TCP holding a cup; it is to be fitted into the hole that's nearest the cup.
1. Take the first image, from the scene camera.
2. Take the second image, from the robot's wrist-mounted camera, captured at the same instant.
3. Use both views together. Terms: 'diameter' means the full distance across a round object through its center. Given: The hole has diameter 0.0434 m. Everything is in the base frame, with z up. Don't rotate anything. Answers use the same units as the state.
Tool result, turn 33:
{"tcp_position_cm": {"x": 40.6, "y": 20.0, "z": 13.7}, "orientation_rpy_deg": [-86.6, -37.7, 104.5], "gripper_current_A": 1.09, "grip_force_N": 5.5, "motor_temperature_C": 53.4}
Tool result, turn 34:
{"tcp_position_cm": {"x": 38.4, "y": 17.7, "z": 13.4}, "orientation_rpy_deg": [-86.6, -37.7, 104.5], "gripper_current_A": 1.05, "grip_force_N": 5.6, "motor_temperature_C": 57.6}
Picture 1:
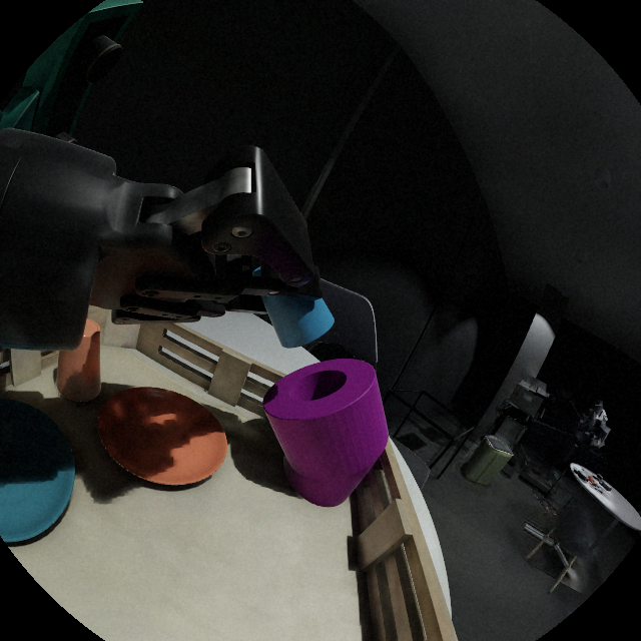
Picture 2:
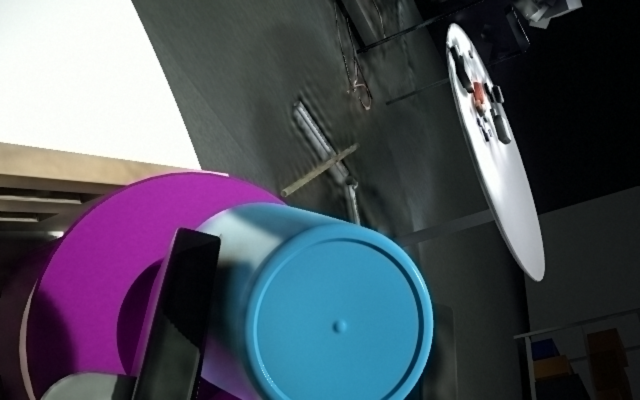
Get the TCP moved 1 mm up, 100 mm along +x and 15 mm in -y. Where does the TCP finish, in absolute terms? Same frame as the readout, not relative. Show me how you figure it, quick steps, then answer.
Now at {"x": 38.4, "y": 17.7, "z": 13.4}
Move by {"x": 10.0, "y": -1.5, "z": 0.1}
x: 38.4 + 10.0 = 48.4
y: 17.7 - 1.5 = 16.2
z: 13.4 + 0.1 = 13.5
Answer: {"x": 48.4, "y": 16.2, "z": 13.5}

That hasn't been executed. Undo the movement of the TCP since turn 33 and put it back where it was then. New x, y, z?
{"x": 40.6, "y": 20.0, "z": 13.7}

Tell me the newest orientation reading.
[-86.6, -37.7, 104.5]
